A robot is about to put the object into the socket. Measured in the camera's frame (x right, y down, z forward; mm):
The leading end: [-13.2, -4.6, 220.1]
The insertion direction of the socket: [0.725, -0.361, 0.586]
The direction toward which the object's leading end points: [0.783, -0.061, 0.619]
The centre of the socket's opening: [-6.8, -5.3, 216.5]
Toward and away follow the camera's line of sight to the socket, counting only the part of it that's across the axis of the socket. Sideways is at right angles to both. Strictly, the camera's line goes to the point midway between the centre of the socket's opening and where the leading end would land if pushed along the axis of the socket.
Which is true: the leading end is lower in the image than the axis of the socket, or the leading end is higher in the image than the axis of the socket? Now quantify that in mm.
higher, 2 mm
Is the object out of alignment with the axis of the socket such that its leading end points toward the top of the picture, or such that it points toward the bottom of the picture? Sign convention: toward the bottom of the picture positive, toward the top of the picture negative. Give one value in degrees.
+17
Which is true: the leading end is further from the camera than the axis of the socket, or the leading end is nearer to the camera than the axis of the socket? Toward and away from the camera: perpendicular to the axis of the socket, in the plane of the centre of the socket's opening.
further
